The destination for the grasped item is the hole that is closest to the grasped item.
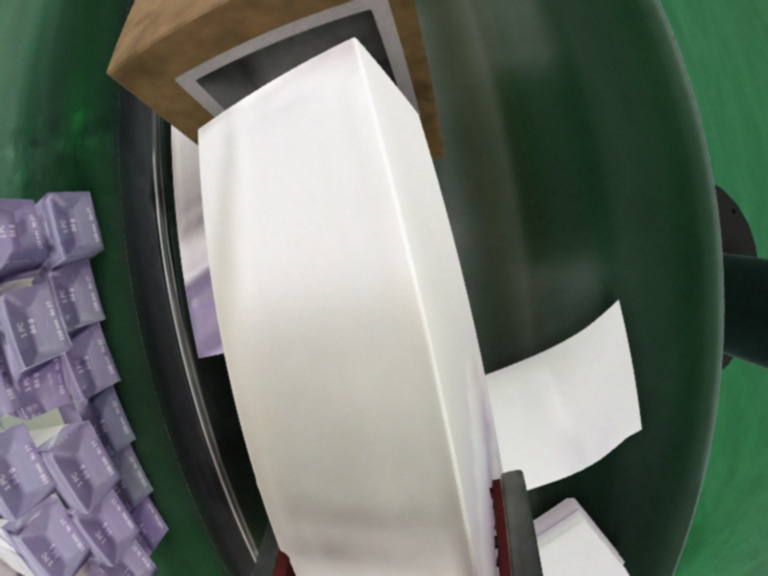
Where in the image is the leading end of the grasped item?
(314,117)

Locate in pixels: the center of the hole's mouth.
(309,93)

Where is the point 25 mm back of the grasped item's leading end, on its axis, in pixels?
(329,196)

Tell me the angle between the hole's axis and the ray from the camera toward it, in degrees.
46

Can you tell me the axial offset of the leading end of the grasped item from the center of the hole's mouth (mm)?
15.5

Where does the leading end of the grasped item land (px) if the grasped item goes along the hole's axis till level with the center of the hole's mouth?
(310,80)

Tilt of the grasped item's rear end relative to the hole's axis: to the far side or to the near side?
Far side

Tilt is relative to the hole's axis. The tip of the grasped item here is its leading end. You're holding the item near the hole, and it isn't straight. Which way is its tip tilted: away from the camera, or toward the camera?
toward

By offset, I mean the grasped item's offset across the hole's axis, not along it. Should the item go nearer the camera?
No

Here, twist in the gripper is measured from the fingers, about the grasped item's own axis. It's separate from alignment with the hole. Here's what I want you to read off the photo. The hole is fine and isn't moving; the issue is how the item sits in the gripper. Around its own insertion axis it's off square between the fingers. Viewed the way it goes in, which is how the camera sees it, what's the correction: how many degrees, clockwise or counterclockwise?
9 degrees clockwise

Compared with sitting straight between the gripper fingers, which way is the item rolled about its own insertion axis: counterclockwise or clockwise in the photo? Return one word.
counterclockwise

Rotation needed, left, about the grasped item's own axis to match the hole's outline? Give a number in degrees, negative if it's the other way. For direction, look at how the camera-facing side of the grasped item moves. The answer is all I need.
-12

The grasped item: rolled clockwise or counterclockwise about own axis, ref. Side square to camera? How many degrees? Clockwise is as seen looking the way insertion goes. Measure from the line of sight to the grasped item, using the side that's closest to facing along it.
28° counterclockwise

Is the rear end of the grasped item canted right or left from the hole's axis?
Right

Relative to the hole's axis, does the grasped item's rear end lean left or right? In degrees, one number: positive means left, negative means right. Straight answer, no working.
-3

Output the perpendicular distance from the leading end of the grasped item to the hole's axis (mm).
5.8

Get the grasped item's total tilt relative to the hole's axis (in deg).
8
